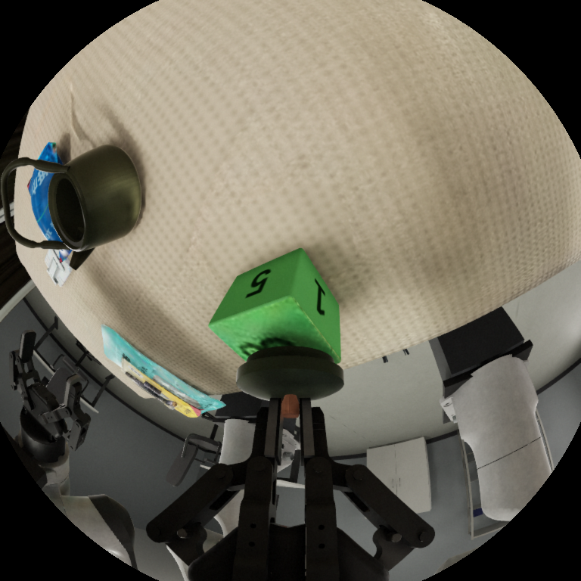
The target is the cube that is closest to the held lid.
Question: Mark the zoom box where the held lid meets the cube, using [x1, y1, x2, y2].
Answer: [170, 190, 460, 480]
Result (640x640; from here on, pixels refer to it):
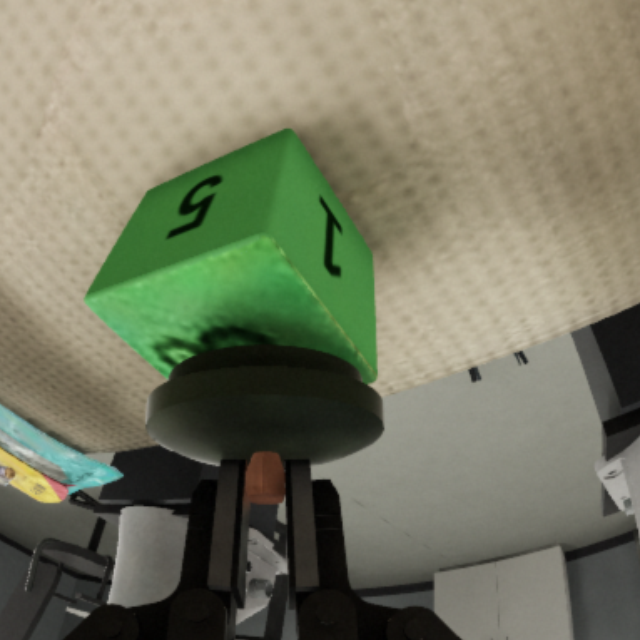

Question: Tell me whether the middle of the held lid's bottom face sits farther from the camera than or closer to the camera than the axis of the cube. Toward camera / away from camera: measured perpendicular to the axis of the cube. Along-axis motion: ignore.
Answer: Farther

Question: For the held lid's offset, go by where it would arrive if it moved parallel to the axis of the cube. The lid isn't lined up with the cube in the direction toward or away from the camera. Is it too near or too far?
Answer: Too far

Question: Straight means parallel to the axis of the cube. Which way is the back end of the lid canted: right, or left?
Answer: It's canted right.

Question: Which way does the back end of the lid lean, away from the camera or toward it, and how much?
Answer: Away from the camera, 10 degrees.

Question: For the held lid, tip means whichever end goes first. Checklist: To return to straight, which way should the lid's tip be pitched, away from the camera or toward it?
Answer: The tip should be pitched 10° away from the camera.

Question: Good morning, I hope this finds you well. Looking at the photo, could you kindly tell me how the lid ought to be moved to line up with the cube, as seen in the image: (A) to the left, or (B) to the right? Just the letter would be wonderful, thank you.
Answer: A

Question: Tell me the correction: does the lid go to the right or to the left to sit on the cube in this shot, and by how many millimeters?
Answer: To the left, 13.2 millimeters

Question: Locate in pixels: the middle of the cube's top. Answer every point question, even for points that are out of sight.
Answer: [228, 346]

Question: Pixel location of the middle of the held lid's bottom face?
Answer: [265, 390]

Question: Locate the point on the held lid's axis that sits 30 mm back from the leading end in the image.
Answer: [264, 490]

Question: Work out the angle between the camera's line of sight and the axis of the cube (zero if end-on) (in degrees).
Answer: 52°

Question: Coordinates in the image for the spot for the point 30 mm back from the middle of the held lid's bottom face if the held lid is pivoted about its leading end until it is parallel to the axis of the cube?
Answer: [248, 483]

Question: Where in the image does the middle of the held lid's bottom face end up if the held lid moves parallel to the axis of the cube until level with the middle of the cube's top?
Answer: [270, 357]
